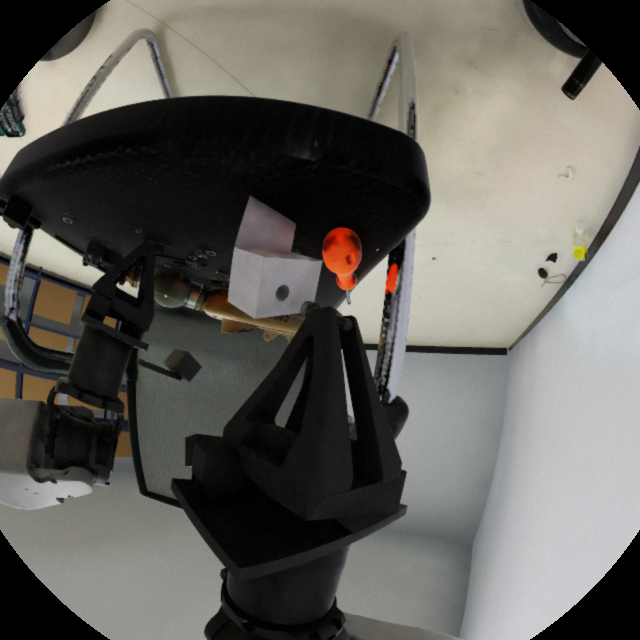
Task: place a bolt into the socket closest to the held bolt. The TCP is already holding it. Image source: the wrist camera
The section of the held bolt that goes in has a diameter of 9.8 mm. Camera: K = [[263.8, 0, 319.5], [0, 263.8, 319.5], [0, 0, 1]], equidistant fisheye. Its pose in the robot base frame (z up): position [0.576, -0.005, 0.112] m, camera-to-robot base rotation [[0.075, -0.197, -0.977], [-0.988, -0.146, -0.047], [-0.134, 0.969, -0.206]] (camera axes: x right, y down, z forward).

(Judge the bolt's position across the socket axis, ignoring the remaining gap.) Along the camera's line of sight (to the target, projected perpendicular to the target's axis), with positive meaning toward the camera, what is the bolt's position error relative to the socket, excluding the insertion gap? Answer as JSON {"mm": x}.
{"mm": -2}

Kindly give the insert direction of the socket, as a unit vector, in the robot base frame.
[-0.57, 0.73, -0.37]

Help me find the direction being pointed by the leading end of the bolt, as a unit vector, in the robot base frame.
[-0.71, 0.62, -0.32]

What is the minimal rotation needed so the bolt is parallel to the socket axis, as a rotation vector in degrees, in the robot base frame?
[0, -5, -10]

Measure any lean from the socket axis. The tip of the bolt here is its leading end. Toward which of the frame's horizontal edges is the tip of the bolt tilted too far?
Toward the bottom edge

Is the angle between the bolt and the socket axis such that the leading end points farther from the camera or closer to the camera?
farther

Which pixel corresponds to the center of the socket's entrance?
(282, 293)

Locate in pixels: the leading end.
(306, 308)

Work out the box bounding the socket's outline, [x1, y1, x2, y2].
[275, 284, 289, 301]

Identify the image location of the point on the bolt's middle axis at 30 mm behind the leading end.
(344, 323)

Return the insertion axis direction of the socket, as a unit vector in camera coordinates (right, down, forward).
[-0.72, -0.36, 0.60]

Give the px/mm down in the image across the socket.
1.7

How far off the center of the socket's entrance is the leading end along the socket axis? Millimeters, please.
21 mm

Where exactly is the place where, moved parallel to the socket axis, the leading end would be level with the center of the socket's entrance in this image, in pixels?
(282, 297)
